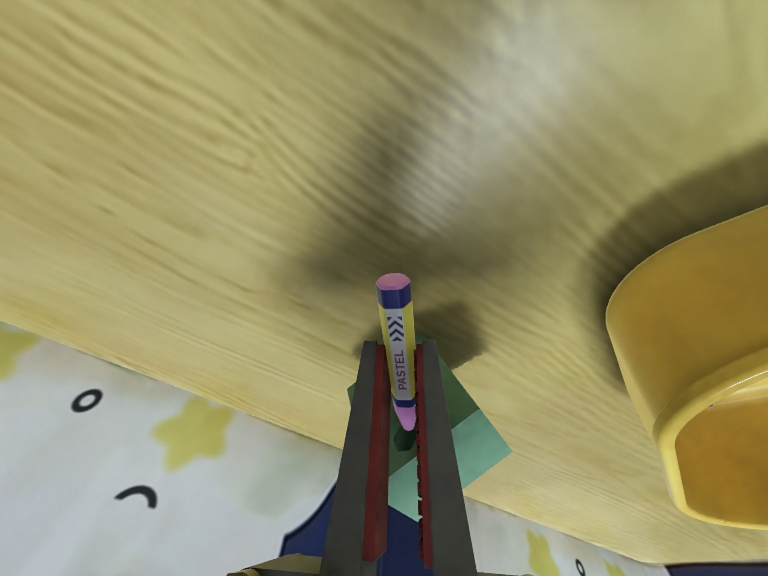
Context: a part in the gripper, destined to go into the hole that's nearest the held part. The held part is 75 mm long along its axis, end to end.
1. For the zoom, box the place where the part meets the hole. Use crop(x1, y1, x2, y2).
crop(300, 320, 470, 490)
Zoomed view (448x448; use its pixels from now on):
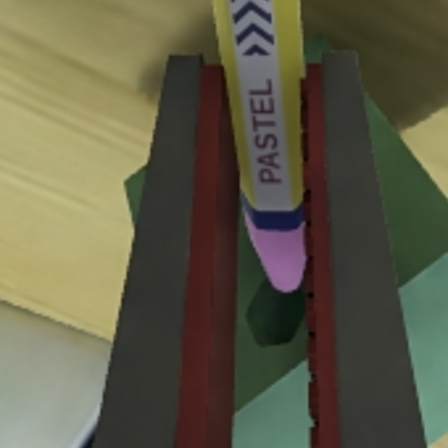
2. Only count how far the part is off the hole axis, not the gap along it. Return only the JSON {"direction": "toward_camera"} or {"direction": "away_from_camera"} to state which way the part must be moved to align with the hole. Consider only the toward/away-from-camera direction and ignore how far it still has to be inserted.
{"direction": "away_from_camera"}
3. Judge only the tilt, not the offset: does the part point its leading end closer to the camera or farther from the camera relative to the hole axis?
farther
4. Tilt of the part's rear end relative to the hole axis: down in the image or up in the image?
up
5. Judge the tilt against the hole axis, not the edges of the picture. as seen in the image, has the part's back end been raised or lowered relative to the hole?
it's been raised.
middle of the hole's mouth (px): (276, 310)
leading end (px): (286, 279)
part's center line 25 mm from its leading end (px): (275, 178)
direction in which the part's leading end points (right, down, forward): [0.11, 0.88, 0.47]
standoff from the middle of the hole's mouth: 3.3 mm
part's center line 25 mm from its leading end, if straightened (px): (206, 206)
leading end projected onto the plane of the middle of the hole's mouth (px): (295, 287)
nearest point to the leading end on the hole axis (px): (266, 301)
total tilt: 26.9°
